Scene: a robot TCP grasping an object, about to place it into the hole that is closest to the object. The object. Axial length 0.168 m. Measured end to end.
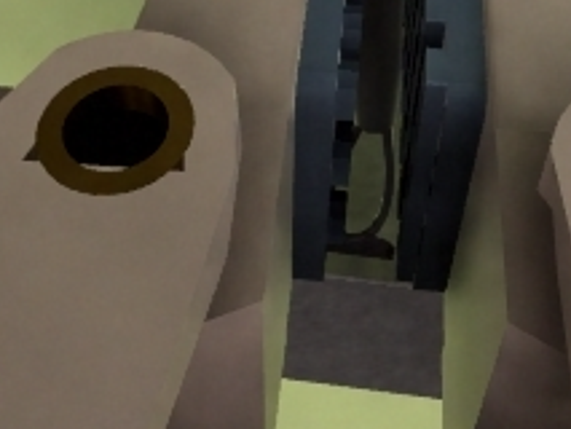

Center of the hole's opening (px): (355, 244)
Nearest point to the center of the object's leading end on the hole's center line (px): (355, 241)

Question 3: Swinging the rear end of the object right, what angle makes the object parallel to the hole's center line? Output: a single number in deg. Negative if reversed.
0
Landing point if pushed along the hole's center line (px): (349, 243)

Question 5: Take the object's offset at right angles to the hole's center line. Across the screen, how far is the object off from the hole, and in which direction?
0.8 mm to the left

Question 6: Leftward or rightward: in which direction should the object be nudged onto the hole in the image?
Rightward

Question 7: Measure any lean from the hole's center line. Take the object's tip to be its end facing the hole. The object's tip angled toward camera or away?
away

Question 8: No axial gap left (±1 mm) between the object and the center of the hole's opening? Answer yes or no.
Yes
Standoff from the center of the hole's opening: 0.5 mm
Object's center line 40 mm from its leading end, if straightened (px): (387, 12)
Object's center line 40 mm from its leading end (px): (383, 23)
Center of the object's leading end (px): (349, 241)
